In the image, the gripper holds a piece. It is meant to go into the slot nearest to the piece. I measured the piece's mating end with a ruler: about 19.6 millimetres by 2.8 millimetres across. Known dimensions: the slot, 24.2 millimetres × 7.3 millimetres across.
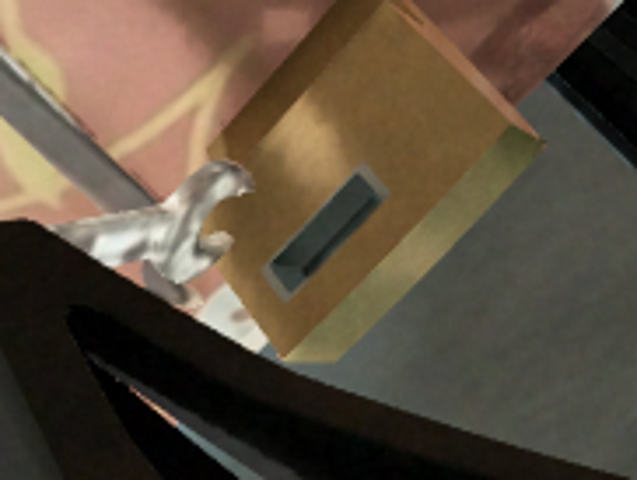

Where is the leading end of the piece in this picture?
[237, 213]
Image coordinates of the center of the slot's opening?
[324, 233]
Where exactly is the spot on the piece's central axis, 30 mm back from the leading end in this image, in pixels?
[114, 239]
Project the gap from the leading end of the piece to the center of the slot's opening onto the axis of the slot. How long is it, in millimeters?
26.2 mm
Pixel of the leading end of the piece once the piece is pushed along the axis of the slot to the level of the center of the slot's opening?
[321, 232]
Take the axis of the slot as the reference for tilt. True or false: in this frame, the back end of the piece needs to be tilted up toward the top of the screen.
True
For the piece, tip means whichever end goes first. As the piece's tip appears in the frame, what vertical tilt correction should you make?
Tip tilted down
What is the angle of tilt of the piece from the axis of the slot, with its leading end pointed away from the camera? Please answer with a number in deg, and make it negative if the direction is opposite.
6
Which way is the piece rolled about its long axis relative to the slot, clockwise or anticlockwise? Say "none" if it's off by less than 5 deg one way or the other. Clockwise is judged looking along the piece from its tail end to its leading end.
anticlockwise
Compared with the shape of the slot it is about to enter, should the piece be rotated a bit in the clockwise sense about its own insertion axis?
Yes
